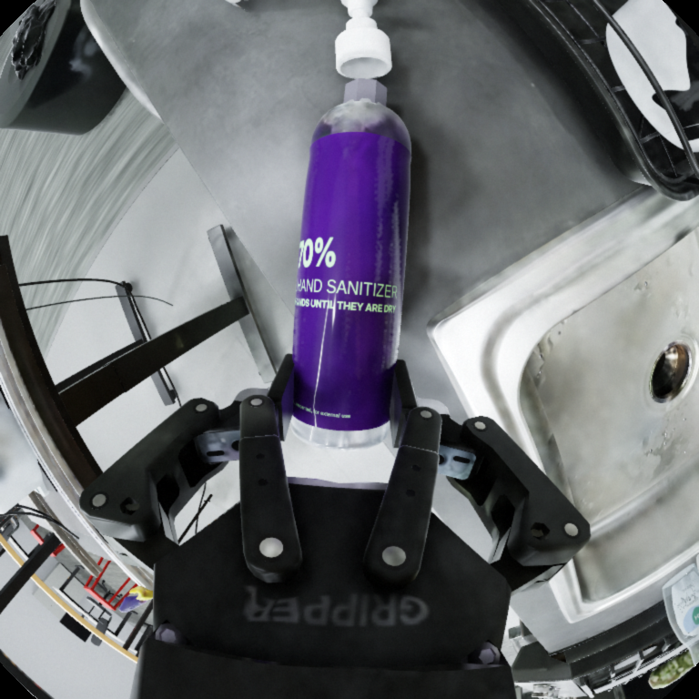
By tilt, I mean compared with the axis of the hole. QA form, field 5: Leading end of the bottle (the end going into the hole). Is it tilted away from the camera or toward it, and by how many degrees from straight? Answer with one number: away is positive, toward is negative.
11°
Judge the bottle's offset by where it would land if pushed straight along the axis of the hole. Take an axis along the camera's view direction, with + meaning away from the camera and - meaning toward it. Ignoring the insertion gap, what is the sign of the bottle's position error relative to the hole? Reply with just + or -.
+
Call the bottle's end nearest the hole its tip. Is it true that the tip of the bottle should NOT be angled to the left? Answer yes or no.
no
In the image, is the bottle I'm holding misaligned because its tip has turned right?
Yes
